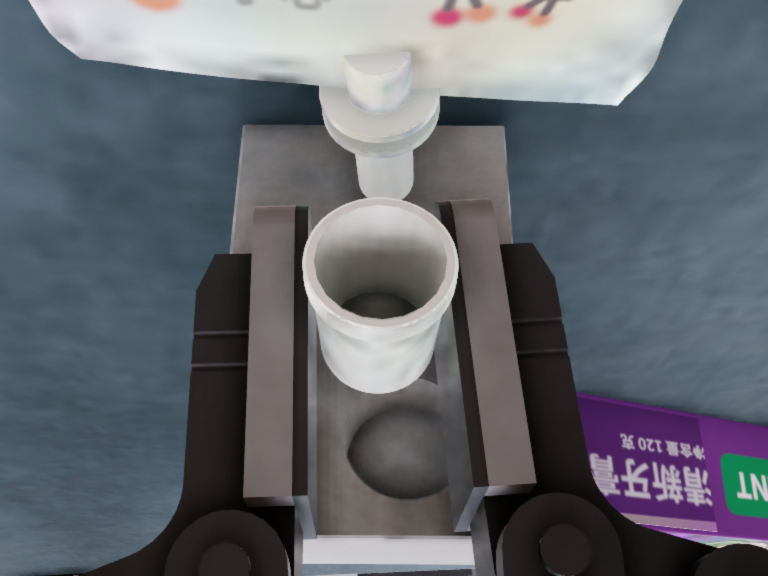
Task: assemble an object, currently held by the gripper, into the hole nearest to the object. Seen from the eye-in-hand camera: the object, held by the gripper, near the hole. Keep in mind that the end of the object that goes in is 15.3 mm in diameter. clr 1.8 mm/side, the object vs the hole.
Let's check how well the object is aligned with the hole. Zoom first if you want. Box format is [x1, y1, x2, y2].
[180, 146, 610, 576]
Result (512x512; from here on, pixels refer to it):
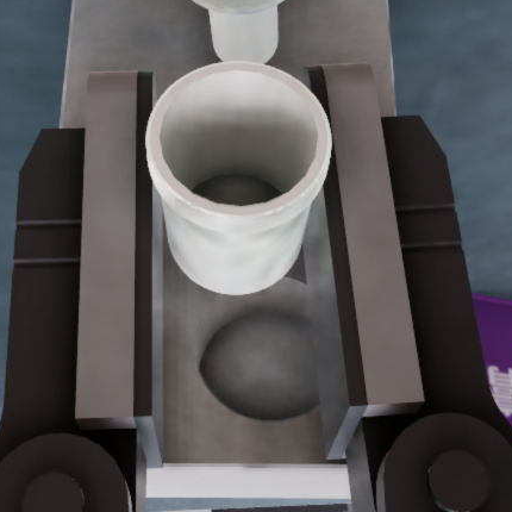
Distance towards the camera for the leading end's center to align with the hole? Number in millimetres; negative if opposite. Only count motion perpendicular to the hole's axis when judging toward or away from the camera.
5.2
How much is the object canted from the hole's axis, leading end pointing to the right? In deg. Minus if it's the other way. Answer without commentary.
-1
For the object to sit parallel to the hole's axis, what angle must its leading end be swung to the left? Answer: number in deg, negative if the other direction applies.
-1
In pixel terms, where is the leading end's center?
x=235, y=238
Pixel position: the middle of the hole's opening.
x=270, y=345
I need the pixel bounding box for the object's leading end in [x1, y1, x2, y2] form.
[169, 180, 300, 299]
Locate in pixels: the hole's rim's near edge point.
x=268, y=420
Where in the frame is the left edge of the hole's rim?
x=194, y=343
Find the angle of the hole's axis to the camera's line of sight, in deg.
19
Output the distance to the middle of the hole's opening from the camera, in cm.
13.3 cm
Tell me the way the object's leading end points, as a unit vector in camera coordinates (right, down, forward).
[-0.02, 0.49, 0.87]
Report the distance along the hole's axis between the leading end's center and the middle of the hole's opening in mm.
20.3 mm
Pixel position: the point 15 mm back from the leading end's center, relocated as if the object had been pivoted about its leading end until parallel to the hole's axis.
x=234, y=174
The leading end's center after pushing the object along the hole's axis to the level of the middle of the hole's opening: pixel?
x=235, y=305
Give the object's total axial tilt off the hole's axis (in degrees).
2
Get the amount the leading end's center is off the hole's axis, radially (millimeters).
6.9
